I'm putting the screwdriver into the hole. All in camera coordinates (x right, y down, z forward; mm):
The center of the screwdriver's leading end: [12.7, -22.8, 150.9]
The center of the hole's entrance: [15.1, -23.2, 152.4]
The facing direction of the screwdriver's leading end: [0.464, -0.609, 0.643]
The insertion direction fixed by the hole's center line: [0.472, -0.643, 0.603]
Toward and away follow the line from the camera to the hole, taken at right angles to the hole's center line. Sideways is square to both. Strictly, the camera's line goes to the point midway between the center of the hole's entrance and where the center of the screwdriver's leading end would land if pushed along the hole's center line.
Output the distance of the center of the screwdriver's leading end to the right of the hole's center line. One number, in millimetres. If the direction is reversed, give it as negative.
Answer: -1.7
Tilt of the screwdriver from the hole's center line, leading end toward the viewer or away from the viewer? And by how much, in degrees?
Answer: away, 3°
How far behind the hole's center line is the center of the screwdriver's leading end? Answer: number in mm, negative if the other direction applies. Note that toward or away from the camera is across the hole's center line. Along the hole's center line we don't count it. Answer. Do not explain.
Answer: -0.1
